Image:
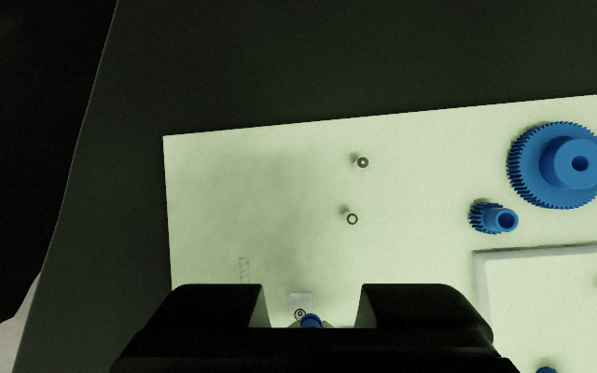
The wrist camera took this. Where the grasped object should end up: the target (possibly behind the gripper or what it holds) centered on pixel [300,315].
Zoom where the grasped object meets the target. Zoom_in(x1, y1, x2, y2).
zoom_in(260, 260, 360, 360)
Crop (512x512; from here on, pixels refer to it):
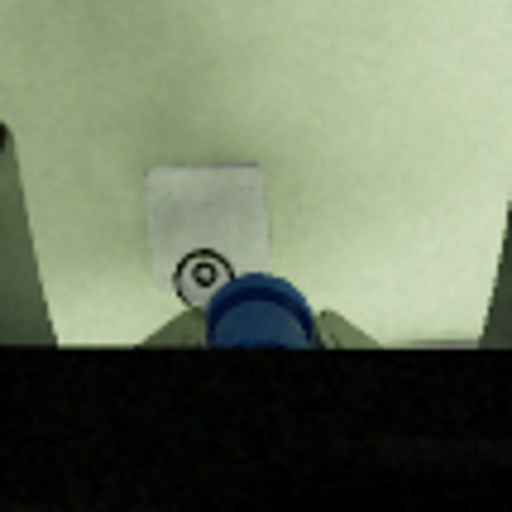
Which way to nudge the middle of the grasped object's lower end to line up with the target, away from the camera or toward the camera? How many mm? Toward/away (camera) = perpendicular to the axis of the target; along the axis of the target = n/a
Away, 0.8 mm
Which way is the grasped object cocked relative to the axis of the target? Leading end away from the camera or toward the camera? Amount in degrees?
Away, 2°
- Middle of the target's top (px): (204, 282)
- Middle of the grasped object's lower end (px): (258, 331)
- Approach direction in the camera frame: [0.05, 0.03, 1.00]
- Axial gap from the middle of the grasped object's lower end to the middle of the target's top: 12.4 mm
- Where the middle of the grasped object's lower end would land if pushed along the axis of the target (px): (257, 279)
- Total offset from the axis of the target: 7.3 mm
